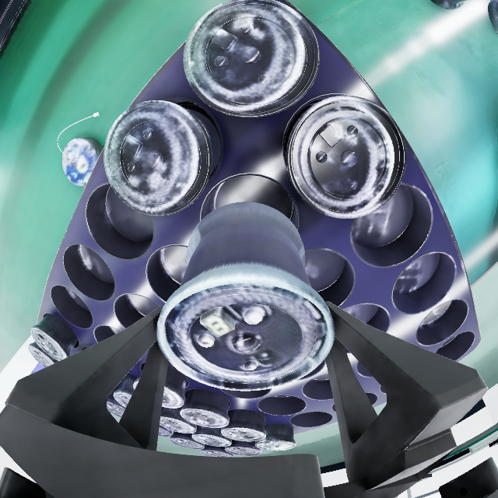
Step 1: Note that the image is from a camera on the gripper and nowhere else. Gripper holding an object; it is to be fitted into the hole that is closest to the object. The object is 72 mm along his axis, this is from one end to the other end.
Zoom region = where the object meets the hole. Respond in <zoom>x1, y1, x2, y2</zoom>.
<zoom>140, 110, 440, 410</zoom>
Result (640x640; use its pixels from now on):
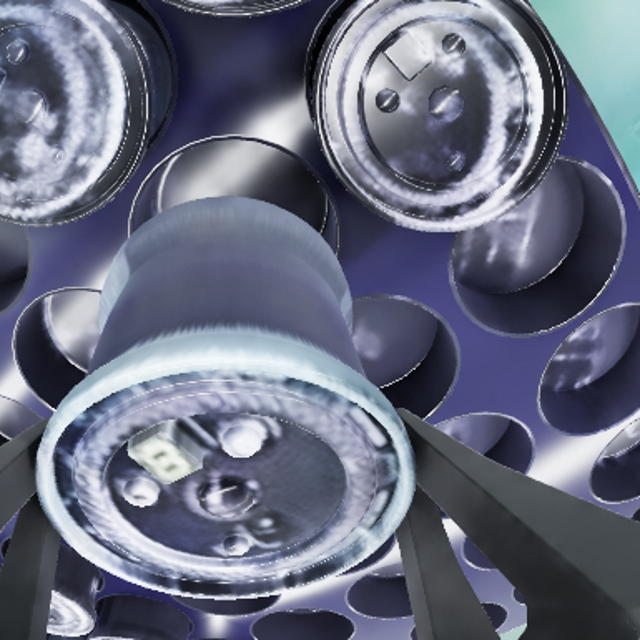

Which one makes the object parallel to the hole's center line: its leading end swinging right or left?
right

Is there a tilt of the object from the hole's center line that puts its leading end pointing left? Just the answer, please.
yes

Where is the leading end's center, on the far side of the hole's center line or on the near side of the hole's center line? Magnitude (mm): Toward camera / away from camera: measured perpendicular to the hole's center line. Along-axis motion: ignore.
far side, 4.1 mm
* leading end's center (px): (225, 309)
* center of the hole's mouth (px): (233, 241)
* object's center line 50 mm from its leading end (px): (225, 430)
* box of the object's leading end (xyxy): [106, 194, 345, 400]
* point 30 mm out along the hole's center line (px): (225, 281)
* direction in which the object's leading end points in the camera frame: [-0.01, -0.50, 0.86]
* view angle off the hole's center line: 24.1 deg
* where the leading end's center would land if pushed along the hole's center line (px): (236, 252)
